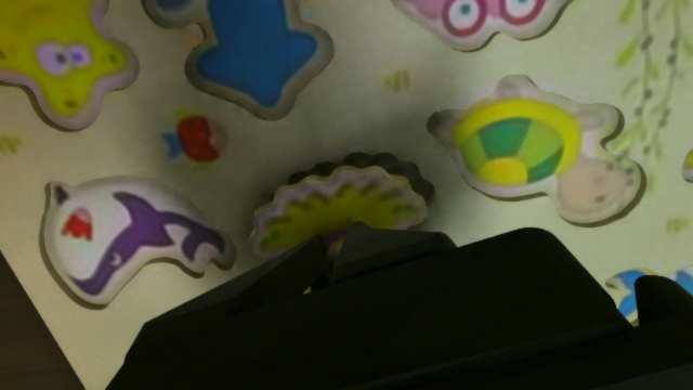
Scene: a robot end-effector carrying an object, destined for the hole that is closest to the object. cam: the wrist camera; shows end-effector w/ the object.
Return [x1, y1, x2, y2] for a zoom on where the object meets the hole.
[120, 50, 460, 390]
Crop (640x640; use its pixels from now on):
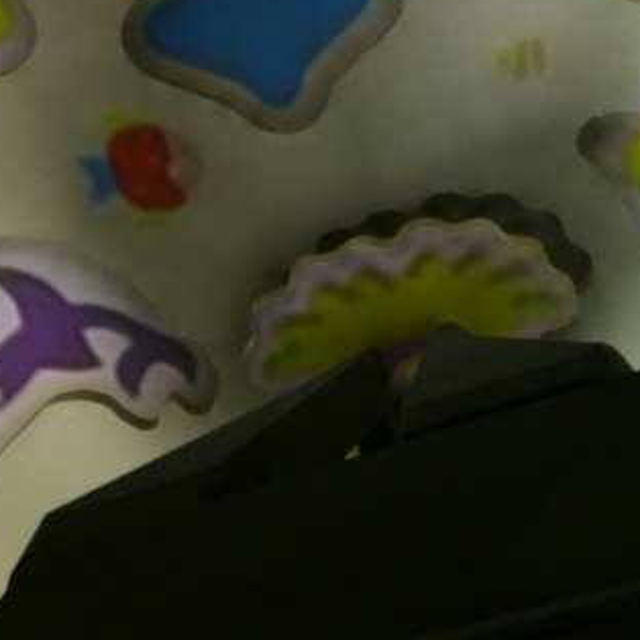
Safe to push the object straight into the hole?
Not yet. Tilt the object's tail end 4 deg nearer to the camera, pivoting on its leading end. Move the object 4.0 mm to the right. Then slide it straight in.
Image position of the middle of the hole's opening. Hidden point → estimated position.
[436, 331]
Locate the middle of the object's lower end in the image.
[416, 354]
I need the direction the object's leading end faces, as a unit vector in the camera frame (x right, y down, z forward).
[-0.06, -0.50, 0.86]
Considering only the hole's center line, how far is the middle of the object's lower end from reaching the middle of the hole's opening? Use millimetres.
7.0 mm
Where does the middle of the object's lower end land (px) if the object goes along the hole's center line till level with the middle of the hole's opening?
[415, 335]
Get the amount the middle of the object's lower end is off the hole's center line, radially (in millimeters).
4.1 mm
